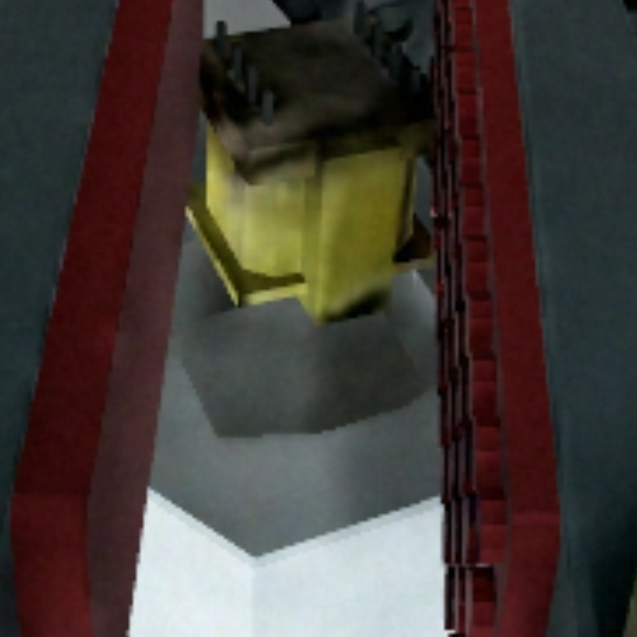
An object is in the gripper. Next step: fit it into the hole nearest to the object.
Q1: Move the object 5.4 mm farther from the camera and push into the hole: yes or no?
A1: No. Swing the object's rear end 8° closer to the camera, pivoting on its leading end. Then make that move, and slide it straight in.
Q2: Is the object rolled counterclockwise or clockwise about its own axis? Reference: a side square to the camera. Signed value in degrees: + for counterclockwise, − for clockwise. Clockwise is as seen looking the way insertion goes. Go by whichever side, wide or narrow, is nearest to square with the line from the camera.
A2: 22
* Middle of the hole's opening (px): (302, 313)
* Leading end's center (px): (306, 246)
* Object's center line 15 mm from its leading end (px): (315, 64)
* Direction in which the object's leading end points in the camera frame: [-0.06, 0.89, 0.45]
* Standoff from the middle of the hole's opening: 12.3 mm
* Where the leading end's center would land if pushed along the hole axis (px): (303, 365)
